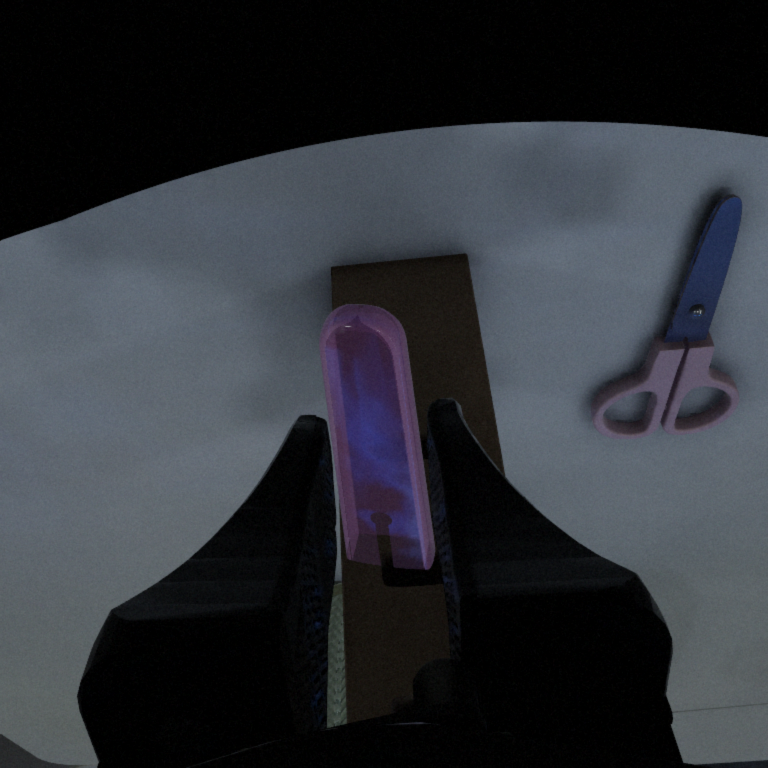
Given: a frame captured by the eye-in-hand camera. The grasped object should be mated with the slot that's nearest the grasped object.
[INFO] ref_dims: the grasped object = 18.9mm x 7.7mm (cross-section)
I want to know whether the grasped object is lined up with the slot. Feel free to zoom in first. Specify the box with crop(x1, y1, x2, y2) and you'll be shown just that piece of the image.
crop(200, 270, 600, 670)
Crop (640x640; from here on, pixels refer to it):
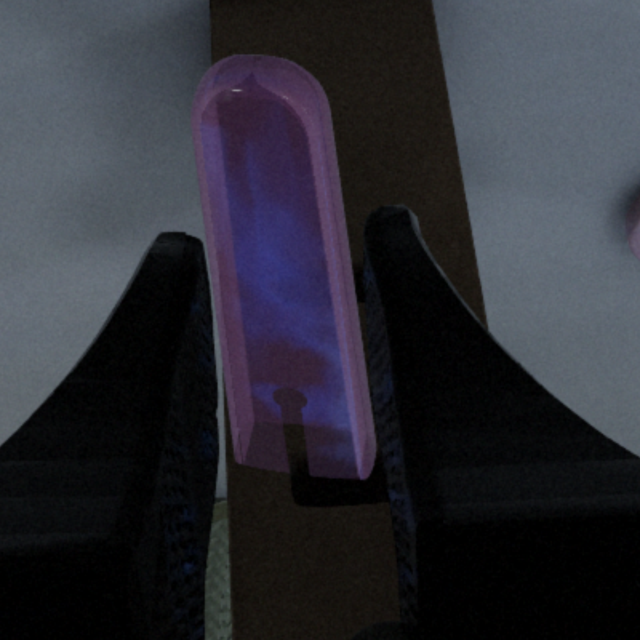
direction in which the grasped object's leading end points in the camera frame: [0.08, 0.69, 0.72]

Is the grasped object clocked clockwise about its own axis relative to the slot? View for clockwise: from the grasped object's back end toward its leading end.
yes

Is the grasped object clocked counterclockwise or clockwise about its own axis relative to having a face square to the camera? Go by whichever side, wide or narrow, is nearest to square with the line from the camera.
clockwise

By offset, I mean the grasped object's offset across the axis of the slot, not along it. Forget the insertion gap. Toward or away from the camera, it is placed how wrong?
Too much toward the camera
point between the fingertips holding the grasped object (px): (286, 298)

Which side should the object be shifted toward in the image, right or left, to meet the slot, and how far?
Right, 7.6 mm
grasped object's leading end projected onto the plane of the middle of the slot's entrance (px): (313, 500)

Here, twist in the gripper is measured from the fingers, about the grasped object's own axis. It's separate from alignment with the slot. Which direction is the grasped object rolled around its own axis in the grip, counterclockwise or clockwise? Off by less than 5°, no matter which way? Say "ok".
clockwise
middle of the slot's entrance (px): (362, 472)

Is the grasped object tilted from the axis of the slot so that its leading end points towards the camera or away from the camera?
towards

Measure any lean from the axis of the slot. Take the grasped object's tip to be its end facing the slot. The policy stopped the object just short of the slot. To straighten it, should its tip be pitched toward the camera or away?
Its tip should be pitched away from the camera.
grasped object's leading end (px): (305, 449)
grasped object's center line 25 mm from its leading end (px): (290, 336)
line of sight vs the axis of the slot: 26°
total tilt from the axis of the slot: 6°
